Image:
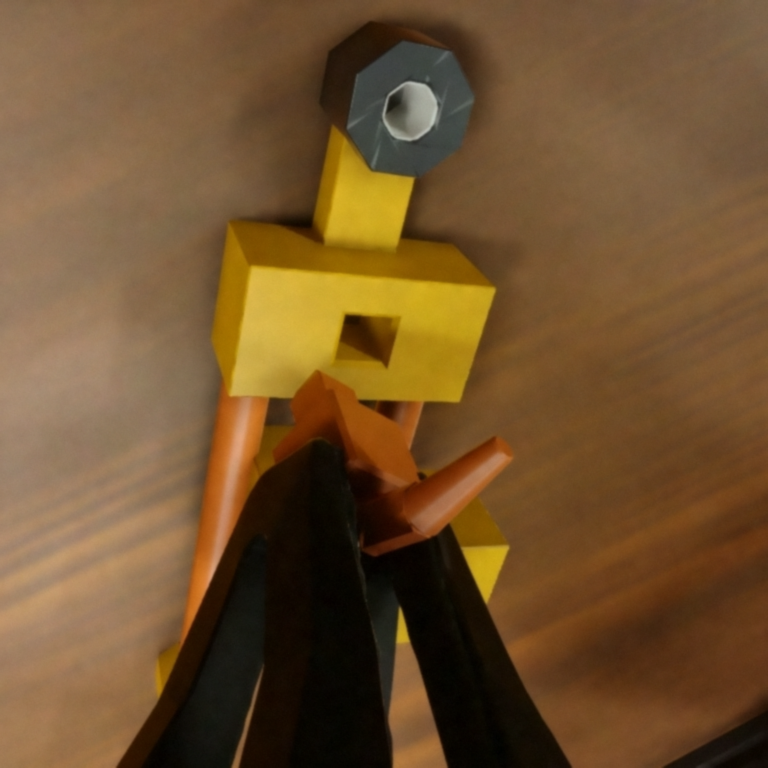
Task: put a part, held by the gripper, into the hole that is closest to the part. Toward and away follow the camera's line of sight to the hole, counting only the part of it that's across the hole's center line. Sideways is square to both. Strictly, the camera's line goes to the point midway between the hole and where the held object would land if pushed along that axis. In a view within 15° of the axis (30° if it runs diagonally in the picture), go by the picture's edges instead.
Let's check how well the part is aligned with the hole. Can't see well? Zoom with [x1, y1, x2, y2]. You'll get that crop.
[170, 250, 420, 500]
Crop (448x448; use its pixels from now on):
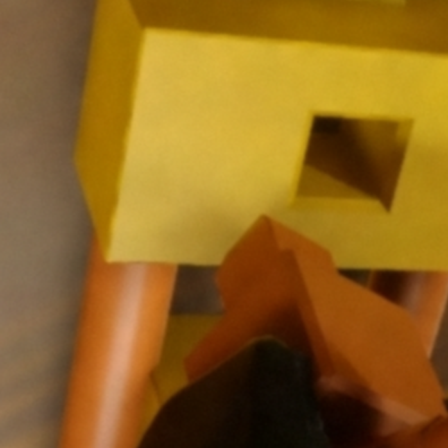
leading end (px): (266, 245)
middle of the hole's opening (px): (350, 163)
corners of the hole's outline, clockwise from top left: (313, 115), (408, 122), (385, 209), (292, 205)
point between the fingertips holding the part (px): (317, 405)
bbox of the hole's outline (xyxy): [292, 115, 408, 209]
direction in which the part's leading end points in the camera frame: [-0.26, -0.60, 0.76]
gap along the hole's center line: 3.6 mm
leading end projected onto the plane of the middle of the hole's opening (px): (257, 225)
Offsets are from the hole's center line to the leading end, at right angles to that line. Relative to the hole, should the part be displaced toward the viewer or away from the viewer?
Toward the viewer
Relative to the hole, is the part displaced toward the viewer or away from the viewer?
Away from the viewer
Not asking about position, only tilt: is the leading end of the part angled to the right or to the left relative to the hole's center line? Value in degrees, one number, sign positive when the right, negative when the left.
5
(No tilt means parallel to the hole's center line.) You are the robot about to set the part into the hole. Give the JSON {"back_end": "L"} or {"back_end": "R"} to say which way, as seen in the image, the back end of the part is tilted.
{"back_end": "L"}
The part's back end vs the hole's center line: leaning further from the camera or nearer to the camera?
further
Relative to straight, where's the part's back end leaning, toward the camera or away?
It's leaning away from the camera.
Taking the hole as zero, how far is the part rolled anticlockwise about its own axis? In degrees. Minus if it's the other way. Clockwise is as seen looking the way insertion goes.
-26
